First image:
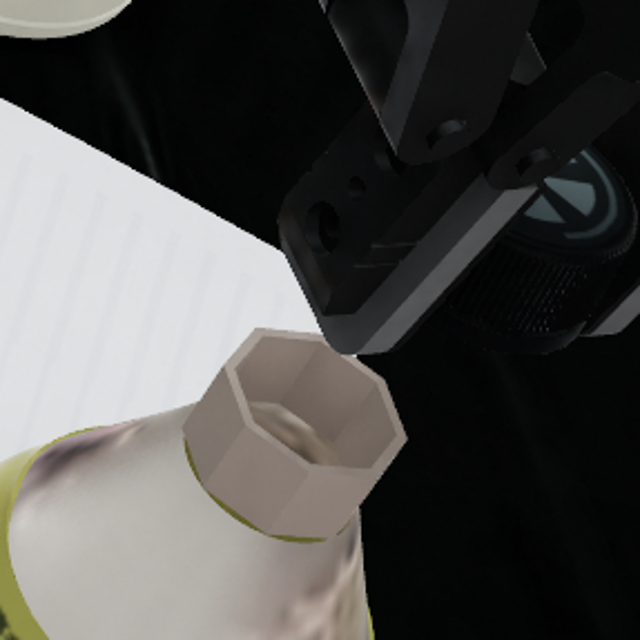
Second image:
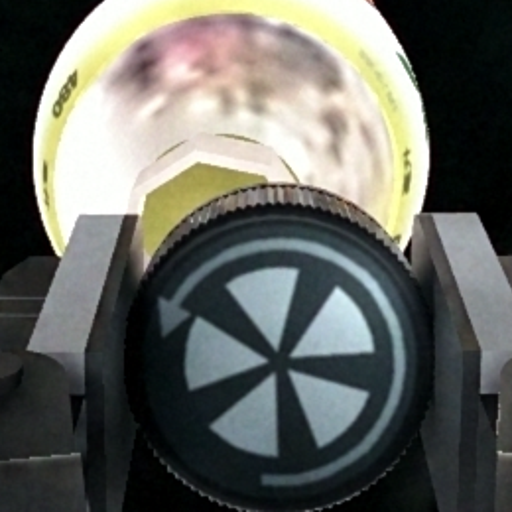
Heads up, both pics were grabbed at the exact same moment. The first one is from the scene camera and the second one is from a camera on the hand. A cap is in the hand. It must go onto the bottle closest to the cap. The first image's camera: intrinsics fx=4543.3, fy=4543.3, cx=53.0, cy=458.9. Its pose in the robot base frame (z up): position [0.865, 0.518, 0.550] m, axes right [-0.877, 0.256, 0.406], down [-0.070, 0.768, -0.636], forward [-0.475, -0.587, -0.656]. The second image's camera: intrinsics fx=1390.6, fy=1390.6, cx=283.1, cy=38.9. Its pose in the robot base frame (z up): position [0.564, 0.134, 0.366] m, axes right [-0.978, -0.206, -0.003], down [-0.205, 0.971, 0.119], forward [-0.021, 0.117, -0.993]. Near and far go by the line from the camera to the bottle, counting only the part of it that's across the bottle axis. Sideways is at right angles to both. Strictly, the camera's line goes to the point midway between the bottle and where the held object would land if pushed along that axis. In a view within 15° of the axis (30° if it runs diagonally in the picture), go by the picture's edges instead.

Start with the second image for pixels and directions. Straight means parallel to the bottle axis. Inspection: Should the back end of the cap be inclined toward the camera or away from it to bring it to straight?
The back end should be inclined 6° away from the camera.
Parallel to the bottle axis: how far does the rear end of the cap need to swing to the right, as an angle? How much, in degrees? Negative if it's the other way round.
0
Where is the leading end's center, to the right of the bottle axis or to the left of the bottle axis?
Right
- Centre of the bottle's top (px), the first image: (316, 401)
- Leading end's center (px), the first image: (468, 268)
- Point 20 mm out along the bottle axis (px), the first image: (388, 297)
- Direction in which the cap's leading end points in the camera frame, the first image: [-0.37, 0.71, 0.60]
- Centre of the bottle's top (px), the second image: (214, 247)
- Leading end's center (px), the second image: (278, 324)
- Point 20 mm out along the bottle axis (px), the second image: (205, 294)
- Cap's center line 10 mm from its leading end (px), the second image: (279, 346)
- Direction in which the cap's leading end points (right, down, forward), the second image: [-0.01, -0.02, 1.00]
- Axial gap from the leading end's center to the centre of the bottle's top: 26.3 mm
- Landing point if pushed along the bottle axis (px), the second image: (279, 258)
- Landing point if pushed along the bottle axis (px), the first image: (372, 404)
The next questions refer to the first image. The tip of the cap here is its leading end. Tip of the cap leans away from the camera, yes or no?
No
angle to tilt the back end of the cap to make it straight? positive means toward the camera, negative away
+4°
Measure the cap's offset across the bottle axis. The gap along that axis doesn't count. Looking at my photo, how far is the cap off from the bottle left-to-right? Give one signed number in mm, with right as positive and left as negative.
+6.1 mm
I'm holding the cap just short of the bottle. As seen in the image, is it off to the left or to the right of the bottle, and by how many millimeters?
To the right, 6.1 mm
